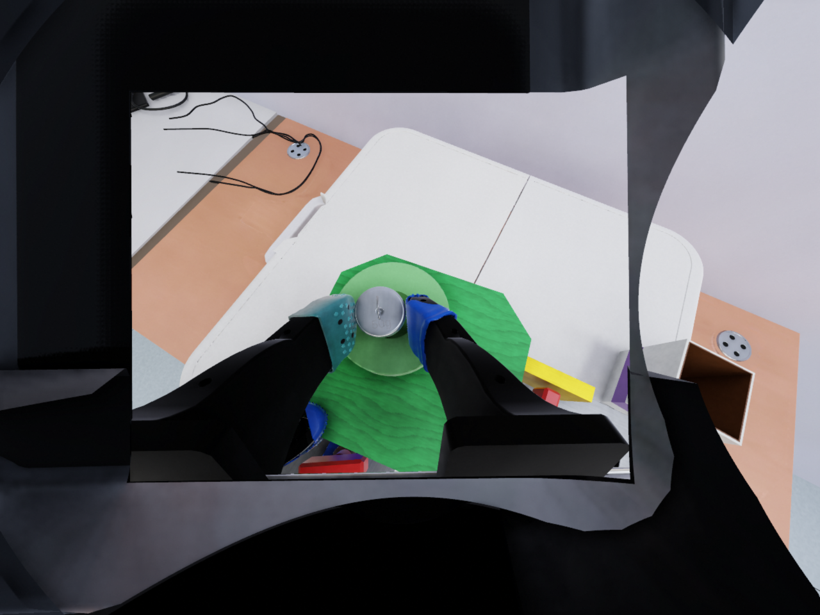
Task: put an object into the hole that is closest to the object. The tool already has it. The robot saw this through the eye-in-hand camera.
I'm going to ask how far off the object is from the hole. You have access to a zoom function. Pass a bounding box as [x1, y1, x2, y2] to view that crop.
[330, 270, 440, 380]
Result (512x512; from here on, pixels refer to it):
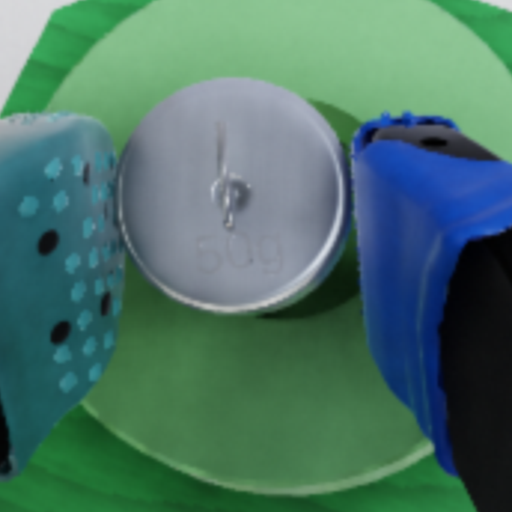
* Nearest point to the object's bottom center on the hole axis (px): (278, 178)
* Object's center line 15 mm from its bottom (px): (231, 193)
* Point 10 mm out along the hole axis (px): (278, 179)
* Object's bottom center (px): (245, 207)
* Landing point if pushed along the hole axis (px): (255, 232)
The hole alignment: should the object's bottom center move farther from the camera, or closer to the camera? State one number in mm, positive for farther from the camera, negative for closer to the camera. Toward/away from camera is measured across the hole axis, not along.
2.2
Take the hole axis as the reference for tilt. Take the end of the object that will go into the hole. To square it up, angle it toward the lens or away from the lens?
Toward the lens
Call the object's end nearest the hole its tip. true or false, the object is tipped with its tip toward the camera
false
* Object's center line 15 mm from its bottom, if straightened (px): (229, 164)
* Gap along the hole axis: 10.3 mm
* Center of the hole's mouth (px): (285, 204)
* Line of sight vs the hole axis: 18°
